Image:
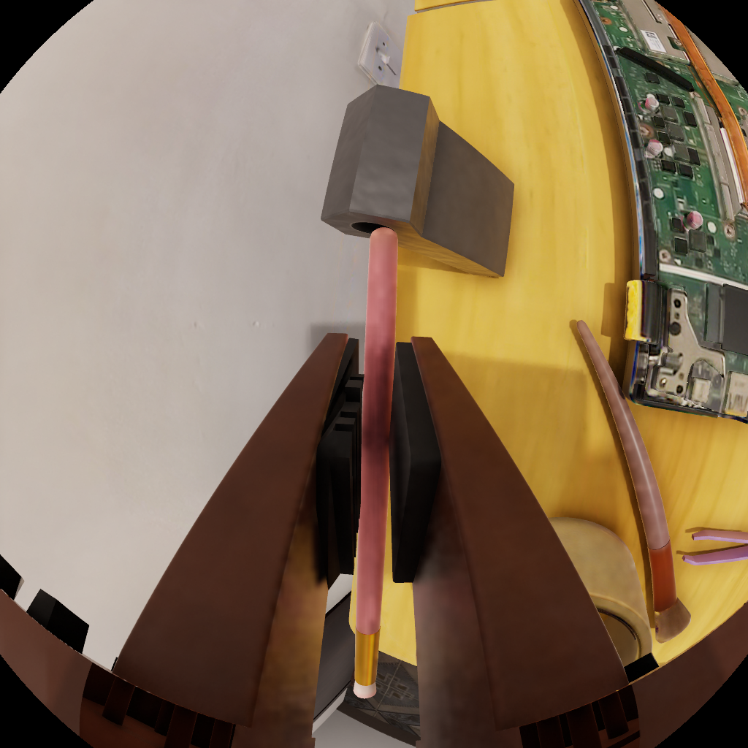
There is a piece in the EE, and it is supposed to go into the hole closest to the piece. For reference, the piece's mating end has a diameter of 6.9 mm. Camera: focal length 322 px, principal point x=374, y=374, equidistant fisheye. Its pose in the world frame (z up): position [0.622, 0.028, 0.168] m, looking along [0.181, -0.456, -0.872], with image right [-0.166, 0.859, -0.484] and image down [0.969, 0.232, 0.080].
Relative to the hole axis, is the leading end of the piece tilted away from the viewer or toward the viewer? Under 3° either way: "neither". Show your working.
If it were straight, the piece would be seen about 75° from end-on
It's seen about 66° from end-on
Its tail end leans 75 - 66 = 9° toward the viewer, so its leading end points away from the viewer
So: away

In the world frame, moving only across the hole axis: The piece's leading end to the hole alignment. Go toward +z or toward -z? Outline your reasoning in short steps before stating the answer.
Move to the right ≈ -2.8 mm, along [0.00, 0.86, -0.52]
Move away from the viewer ≈ 6.5 mm, along [0.00, -0.52, -0.86]
z: -2.8 × -0.52 + 6.5 × -0.86 = -4.1 mm
So: -z

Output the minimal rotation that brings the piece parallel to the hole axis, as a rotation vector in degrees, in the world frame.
[0, 4, -10]

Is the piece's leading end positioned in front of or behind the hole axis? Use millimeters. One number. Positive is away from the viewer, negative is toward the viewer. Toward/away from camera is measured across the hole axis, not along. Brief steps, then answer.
Leading end at x=384, y=229, hole at x=373, y=228
Gap along the axis ≈ 1.4 mm
Pushed straight in, it lands at x=385, y=224
Its miss has a component of 6.6 px toward the viewer
Scale that way ≈ 1.02 px/mm
Offset = 6.6 / 1.02 = 6.5 mm
So: -6.5

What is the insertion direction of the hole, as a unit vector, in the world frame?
[-1.00, 0.00, 0.00]

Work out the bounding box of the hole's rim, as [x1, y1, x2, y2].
[351, 222, 394, 235]

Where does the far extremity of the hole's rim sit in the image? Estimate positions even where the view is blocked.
x=372, y=234

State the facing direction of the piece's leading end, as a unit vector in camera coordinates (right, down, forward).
[0.04, -1.00, -0.04]

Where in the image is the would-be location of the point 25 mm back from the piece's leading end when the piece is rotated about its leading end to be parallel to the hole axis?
x=367, y=329

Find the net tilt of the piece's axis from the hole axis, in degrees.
11
